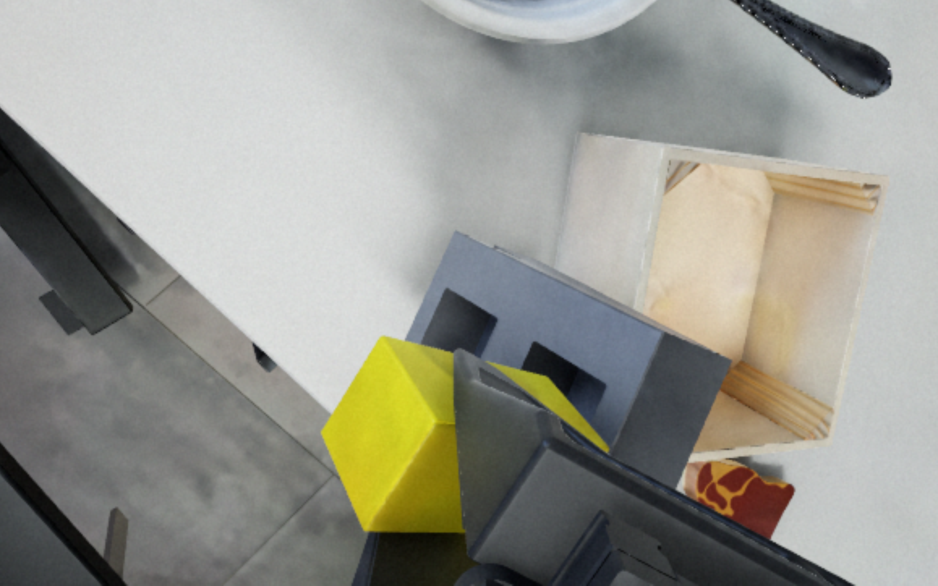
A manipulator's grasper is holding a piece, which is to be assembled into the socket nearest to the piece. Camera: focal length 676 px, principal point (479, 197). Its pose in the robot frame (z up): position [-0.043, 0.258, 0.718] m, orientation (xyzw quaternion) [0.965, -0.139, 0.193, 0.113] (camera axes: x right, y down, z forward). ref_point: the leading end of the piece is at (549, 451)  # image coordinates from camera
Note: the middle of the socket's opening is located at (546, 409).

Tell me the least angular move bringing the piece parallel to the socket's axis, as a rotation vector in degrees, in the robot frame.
[0, 1, -2]
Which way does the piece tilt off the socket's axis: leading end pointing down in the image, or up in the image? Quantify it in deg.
1° up
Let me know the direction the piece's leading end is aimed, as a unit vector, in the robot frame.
[0.74, -0.63, -0.24]
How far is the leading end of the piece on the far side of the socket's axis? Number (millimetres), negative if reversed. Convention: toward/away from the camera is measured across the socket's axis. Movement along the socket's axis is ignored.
-6
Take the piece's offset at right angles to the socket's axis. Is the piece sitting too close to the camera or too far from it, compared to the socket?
Too close
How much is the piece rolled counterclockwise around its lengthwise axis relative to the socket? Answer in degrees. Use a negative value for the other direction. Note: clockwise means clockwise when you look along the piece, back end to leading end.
-13
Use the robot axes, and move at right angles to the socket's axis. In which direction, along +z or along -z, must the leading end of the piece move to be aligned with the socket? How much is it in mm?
10 mm -z
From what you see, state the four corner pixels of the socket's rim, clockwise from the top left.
(533, 340), (607, 384), (561, 488), (492, 431)
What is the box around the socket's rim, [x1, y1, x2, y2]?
[492, 340, 607, 488]
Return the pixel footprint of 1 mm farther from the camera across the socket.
2.7
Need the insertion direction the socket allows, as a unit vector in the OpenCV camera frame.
[0.68, 0.34, 0.64]
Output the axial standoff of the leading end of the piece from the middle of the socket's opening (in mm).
4
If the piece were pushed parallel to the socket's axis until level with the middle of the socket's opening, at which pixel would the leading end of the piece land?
(558, 453)
